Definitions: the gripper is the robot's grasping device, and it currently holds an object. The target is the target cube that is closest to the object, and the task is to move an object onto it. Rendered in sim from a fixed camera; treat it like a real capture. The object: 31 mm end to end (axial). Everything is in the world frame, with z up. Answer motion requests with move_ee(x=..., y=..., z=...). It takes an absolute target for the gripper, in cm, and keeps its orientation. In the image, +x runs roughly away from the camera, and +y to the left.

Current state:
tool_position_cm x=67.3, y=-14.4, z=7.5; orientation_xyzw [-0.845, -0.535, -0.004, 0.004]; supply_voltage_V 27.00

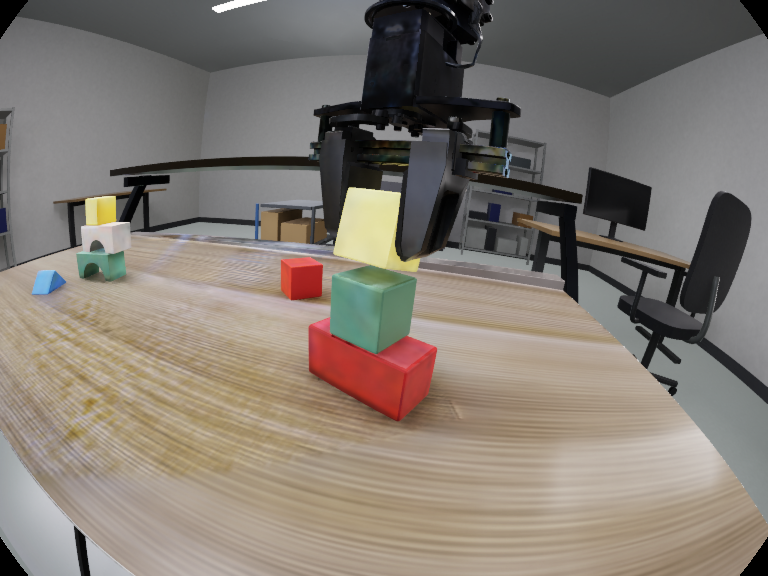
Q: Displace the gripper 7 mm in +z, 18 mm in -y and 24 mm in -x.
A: move_ee(x=64.9, y=-16.2, z=8.2)
